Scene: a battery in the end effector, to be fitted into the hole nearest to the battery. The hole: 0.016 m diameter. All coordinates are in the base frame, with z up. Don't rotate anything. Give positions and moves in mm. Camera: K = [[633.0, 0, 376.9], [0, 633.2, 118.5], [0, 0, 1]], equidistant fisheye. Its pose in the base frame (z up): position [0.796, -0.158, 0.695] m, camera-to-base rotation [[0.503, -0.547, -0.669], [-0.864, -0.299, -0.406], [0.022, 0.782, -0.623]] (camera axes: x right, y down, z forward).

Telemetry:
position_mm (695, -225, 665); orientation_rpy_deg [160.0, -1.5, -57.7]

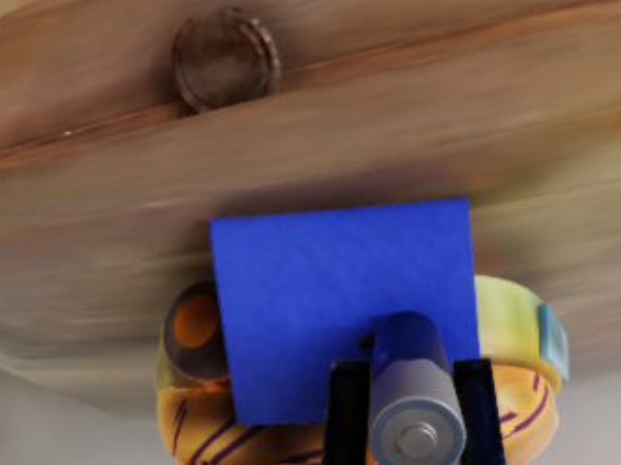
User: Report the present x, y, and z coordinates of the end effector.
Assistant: (695, -225, 665)

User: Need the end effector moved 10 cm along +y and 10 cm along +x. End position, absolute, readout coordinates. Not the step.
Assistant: (795, -125, 665)

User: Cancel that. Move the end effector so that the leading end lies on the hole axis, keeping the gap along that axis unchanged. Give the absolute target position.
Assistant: (693, -227, 669)
